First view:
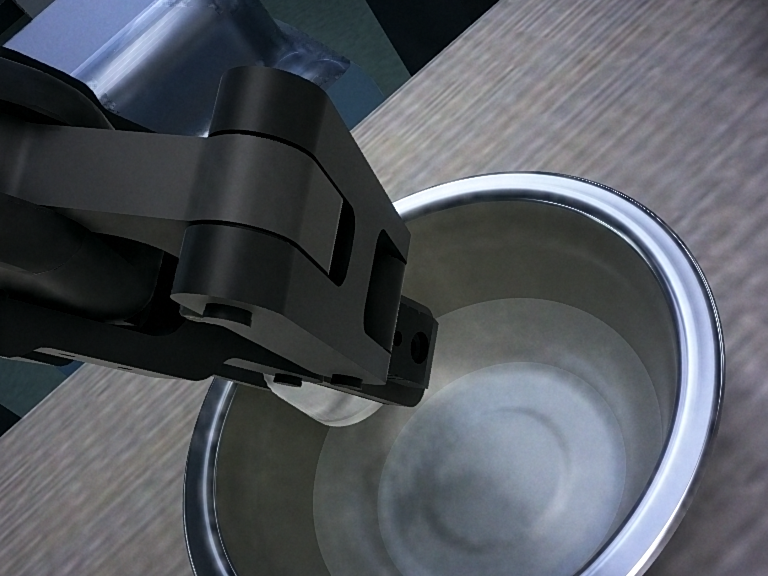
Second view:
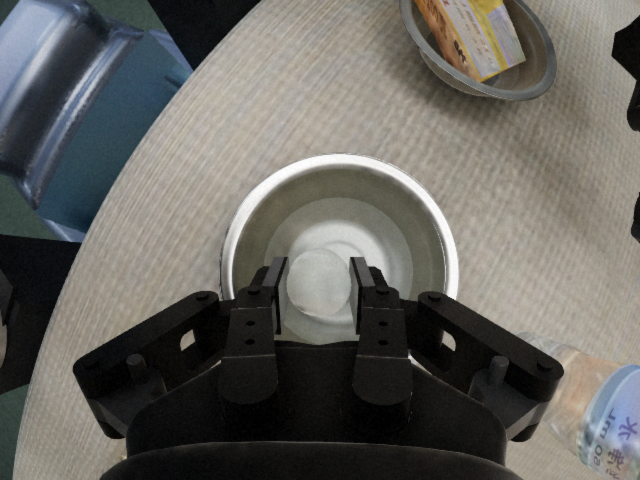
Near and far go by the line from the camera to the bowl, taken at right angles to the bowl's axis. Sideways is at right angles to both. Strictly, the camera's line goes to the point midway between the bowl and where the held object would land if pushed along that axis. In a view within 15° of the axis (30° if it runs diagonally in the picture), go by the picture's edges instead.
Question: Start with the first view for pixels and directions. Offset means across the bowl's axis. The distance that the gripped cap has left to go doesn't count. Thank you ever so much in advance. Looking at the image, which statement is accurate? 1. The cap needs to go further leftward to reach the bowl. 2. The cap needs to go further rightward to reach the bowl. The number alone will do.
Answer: 2

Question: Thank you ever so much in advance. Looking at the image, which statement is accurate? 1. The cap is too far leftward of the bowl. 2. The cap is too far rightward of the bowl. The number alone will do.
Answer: 1

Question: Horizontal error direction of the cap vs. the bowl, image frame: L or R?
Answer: L

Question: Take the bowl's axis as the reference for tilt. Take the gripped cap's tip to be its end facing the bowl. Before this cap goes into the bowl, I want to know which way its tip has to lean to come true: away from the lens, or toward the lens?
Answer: Toward the lens

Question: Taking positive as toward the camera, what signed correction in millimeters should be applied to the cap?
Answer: +9.6 mm

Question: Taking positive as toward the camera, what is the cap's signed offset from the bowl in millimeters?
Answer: -9.6 mm

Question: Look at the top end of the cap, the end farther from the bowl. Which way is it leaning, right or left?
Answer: Left
